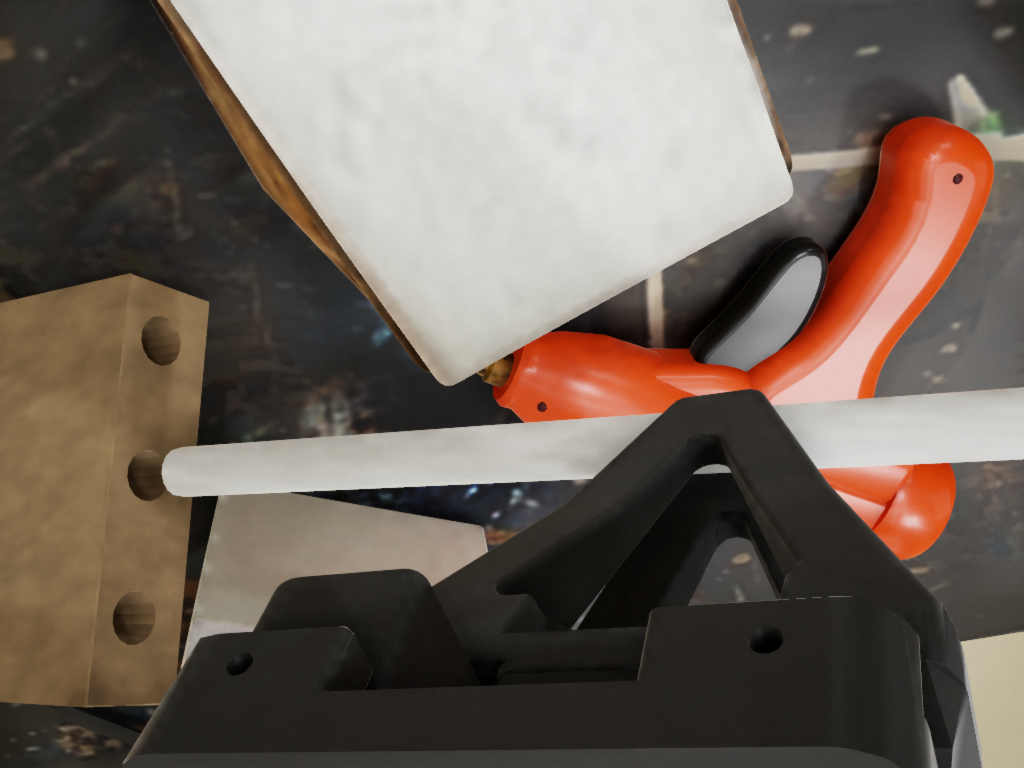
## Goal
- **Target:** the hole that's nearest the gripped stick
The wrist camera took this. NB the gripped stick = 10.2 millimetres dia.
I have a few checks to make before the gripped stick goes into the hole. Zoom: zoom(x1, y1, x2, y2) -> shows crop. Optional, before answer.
zoom(70, 340, 330, 600)
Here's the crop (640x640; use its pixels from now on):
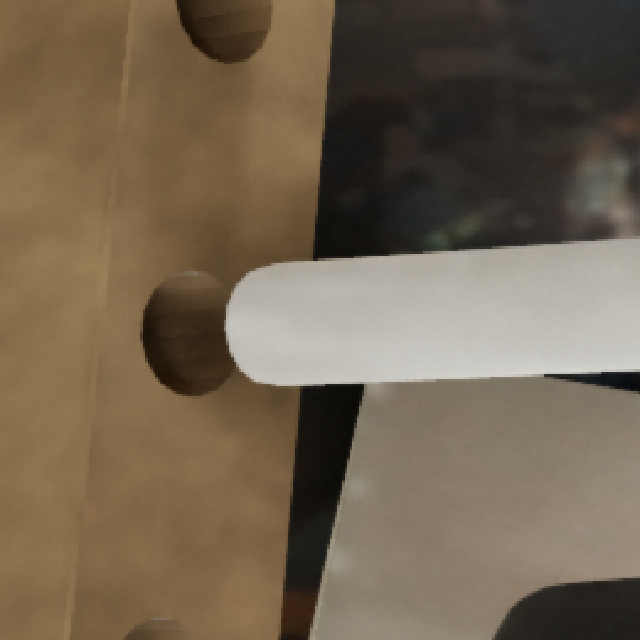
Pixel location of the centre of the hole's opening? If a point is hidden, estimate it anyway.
(192, 333)
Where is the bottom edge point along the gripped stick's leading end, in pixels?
(271, 386)
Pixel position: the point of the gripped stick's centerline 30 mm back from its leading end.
(550, 309)
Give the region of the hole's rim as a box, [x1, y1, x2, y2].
[141, 269, 242, 397]
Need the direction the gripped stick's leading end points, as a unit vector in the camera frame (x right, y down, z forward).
[-0.89, 0.08, 0.45]
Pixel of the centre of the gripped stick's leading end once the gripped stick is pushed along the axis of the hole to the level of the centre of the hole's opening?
(191, 332)
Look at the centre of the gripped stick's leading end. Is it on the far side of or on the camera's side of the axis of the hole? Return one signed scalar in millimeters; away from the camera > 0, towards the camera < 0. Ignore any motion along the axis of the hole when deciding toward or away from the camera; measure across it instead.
-0.2
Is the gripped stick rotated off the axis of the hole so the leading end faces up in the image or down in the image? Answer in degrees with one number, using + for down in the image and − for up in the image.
-1.4
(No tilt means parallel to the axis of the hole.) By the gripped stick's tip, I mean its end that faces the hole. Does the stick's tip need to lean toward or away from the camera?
It needs to lean away from the camera.
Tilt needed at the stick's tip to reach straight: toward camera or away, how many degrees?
Away, 4.1°
